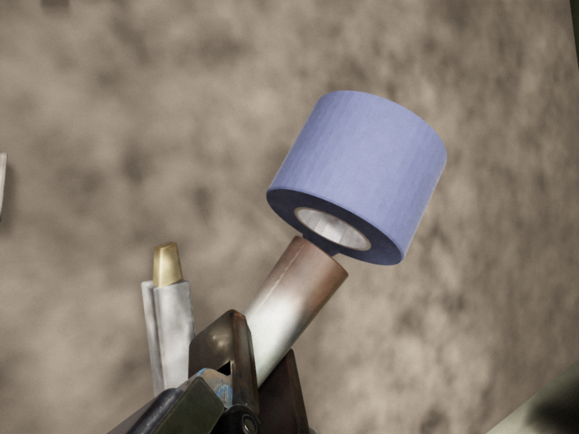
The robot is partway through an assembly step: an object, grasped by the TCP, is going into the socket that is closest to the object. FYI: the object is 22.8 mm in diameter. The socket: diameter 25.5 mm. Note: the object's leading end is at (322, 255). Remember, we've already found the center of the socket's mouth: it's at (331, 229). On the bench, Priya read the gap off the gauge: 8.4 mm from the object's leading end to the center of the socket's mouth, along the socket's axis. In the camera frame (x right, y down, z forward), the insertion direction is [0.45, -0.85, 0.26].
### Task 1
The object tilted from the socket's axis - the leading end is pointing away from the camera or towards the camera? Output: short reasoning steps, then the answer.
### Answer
If it were straight, the object would be seen about 77° from end-on
It's seen about 83° from end-on
Its rear end leans 83 - 77 = 6° away from the camera, so its leading end points towards the camera
Answer: Towards

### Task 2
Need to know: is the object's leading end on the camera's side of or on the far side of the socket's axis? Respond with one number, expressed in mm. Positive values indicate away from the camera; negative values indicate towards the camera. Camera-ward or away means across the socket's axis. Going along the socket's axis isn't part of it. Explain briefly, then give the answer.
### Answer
Leading end at (322, 255), socket at (331, 229)
Gap along the axis ≈ 8.4 mm
Pushed straight in, it lands at (332, 233)
Its miss has a component of 3.5 px away from the camera
Scale that way ≈ 0.82 px/mm
Offset = 3.5 / 0.82 = 4.3 mm
Answer: 4.3
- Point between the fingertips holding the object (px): (242, 343)
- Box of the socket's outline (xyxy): [297, 209, 366, 248]
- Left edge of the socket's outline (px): (297, 212)
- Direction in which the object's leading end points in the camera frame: [0.60, -0.78, 0.15]
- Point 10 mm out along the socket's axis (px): (318, 255)
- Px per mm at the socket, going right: 3.0
